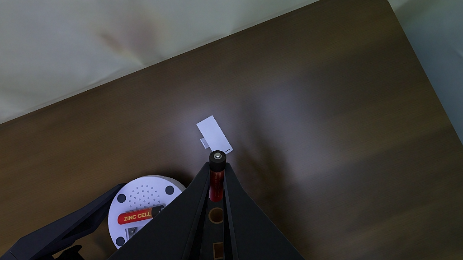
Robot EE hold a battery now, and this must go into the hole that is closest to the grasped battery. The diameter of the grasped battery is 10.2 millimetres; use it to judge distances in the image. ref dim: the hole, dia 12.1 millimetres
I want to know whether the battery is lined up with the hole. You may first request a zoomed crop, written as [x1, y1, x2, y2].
[170, 130, 280, 240]
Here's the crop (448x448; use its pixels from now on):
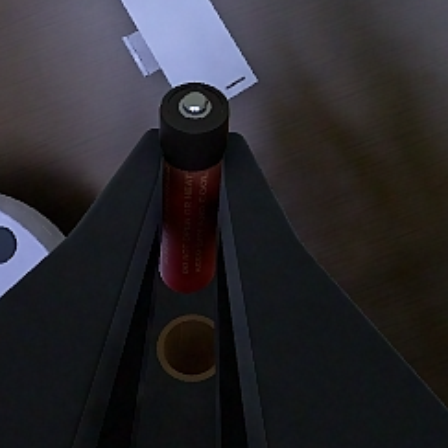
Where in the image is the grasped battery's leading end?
(187, 268)
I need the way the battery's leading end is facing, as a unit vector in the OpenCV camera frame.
[-0.08, 0.79, 0.61]
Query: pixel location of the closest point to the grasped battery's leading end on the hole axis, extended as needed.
(199, 255)
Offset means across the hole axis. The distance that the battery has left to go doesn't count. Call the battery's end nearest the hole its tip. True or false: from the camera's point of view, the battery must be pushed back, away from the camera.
True
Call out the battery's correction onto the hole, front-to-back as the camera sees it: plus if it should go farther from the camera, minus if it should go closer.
+3.0 mm
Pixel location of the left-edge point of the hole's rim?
(163, 345)
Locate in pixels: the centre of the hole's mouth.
(192, 346)
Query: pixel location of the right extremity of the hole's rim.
(221, 347)
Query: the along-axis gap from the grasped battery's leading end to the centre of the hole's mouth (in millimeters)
28.3 mm
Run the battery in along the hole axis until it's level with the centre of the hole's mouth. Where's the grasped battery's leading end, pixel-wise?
(181, 360)
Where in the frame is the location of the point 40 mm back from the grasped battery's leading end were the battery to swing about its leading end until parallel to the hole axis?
(199, 95)
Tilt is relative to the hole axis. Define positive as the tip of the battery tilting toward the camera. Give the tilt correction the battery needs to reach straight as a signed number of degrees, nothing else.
8
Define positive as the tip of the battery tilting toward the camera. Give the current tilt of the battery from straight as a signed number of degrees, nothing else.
-8
